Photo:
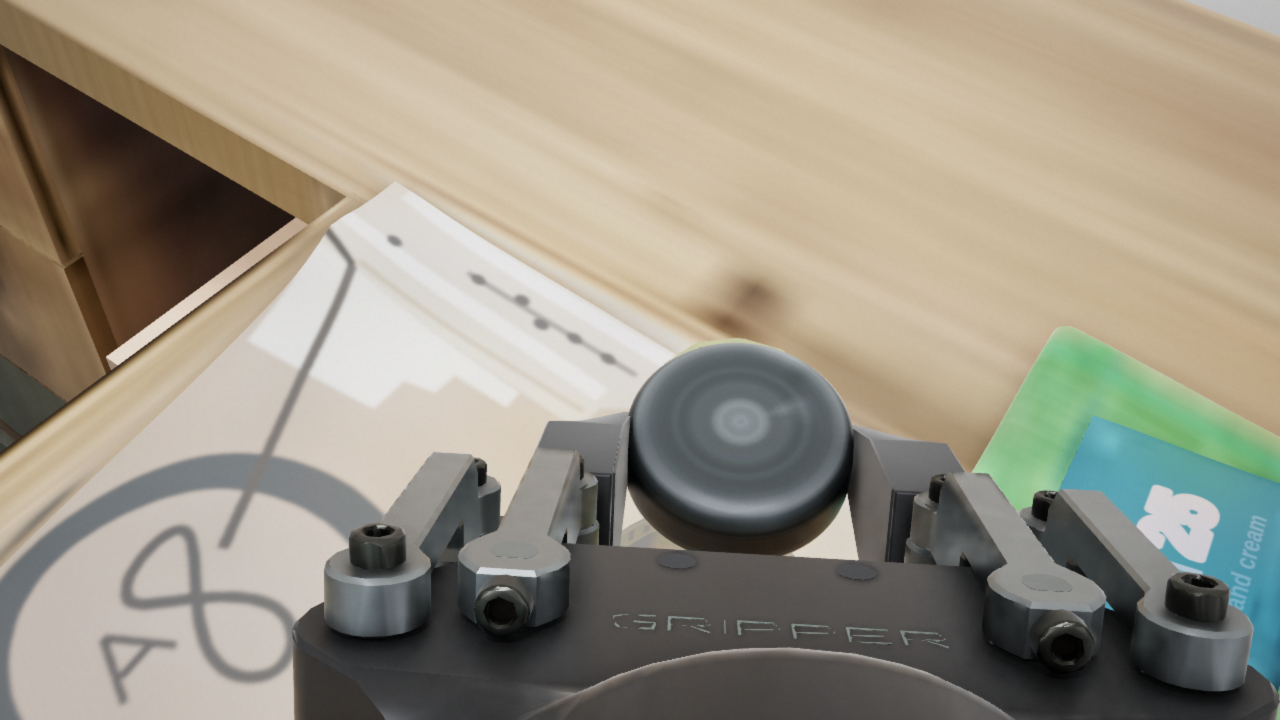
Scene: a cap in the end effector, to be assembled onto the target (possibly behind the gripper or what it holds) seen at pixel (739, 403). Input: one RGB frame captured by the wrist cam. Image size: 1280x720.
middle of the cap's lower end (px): (736, 465)
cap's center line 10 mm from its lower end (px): (739, 433)
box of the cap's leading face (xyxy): [624, 376, 849, 563]
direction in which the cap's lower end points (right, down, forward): [0.00, 0.63, 0.78]
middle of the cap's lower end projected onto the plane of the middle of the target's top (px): (730, 492)
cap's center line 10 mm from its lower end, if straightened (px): (743, 431)
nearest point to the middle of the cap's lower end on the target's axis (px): (745, 374)
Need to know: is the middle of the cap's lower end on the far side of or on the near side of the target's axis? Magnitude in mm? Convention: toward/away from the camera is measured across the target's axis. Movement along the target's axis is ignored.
22 mm to the near side
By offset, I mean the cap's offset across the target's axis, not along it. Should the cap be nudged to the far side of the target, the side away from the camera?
Yes
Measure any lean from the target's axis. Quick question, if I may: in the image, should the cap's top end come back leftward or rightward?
It should come back 3° rightward.
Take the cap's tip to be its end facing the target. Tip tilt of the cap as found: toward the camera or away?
As found, the tip is tilted 3° away from the camera.
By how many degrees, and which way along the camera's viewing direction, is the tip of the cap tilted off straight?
3° away from the camera
